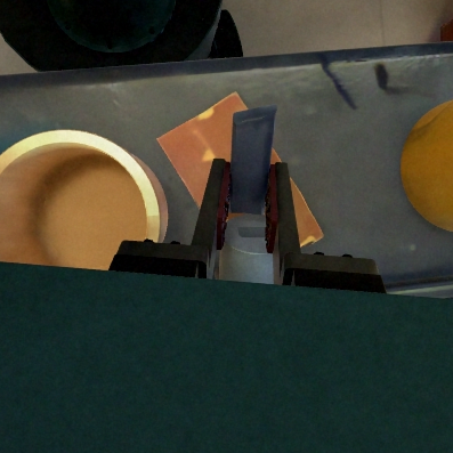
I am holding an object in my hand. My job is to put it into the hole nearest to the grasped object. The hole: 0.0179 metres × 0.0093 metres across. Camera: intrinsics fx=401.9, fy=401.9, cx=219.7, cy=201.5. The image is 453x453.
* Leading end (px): (246, 210)
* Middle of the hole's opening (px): (256, 232)
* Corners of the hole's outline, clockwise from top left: (237, 227), (273, 226), (276, 237), (239, 237)
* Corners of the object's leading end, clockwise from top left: (229, 204), (264, 206), (264, 217), (227, 215)
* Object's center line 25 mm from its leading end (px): (250, 165)
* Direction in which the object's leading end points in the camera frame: [-0.02, 0.78, 0.62]
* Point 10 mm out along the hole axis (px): (258, 214)
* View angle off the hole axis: 57.2 degrees
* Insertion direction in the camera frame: [-0.03, 0.88, 0.48]
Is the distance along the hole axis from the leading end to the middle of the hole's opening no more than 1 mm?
No
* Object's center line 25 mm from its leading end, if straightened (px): (249, 161)
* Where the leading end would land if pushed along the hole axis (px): (244, 235)
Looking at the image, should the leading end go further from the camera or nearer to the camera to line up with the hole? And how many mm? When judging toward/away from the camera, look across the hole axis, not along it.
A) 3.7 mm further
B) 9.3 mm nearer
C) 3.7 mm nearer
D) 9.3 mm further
A
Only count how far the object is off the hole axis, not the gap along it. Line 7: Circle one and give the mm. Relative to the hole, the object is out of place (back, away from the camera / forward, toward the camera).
Forward, toward the camera, 3.7 mm
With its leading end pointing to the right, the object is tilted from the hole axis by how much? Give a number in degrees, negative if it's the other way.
-0.9
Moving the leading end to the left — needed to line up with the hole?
No
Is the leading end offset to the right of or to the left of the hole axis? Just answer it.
Left
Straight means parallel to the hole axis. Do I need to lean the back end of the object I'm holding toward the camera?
No.
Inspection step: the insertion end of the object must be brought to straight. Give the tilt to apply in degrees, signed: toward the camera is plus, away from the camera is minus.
9.8°
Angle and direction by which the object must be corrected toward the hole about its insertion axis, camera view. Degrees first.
8.3° counterclockwise
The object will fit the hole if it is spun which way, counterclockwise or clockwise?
counterclockwise
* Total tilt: 9.8 degrees
